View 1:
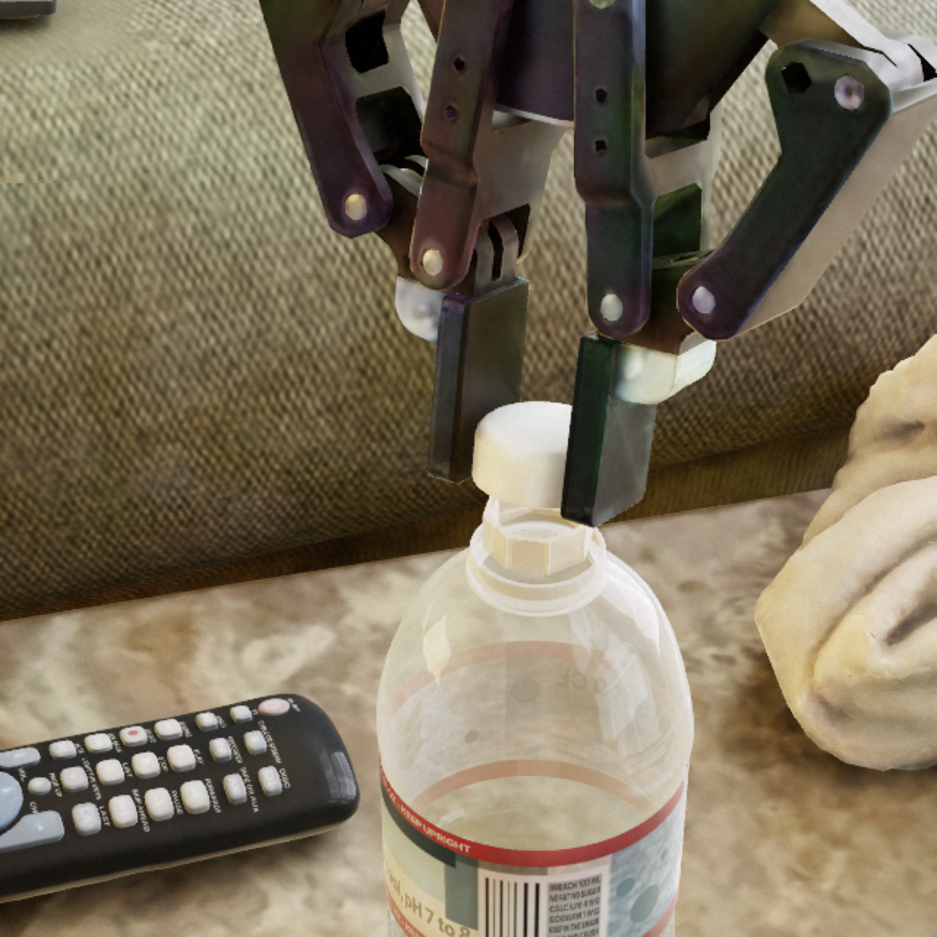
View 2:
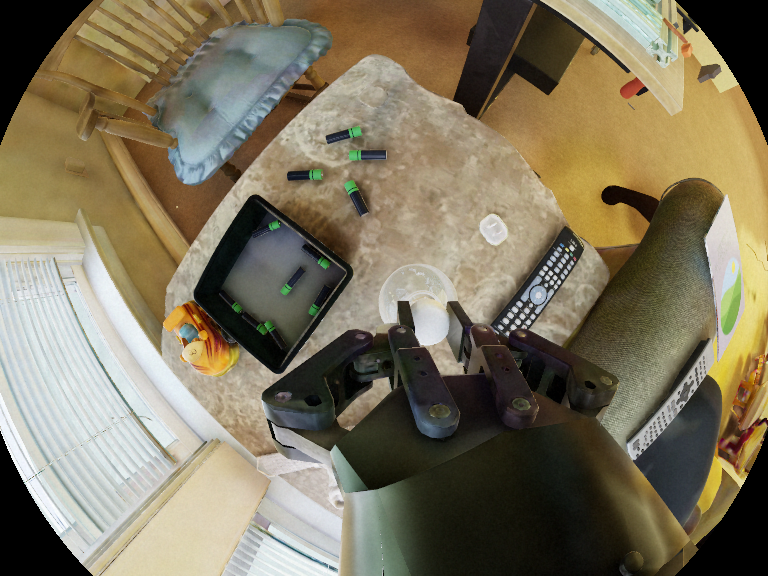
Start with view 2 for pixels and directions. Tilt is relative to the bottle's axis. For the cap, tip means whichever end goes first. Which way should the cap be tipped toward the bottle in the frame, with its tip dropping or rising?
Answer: dropping
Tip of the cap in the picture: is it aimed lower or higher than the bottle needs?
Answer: higher
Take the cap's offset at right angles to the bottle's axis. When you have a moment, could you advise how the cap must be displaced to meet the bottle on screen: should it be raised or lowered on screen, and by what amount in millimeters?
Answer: Raised, 2.3 mm
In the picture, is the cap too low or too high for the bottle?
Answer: It's too low in the picture.
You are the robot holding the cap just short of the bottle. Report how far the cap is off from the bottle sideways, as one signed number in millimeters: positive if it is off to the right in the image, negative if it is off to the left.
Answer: +0.7 mm
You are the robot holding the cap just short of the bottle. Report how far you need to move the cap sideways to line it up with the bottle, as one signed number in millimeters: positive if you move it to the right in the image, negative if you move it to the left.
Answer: -0.7 mm
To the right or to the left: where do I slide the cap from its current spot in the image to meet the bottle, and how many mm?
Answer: To the left, 0.7 mm
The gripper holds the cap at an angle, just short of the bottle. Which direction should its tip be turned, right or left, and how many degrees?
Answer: Right, 4 degrees
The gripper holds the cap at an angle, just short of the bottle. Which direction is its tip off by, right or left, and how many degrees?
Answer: Left, 4 degrees
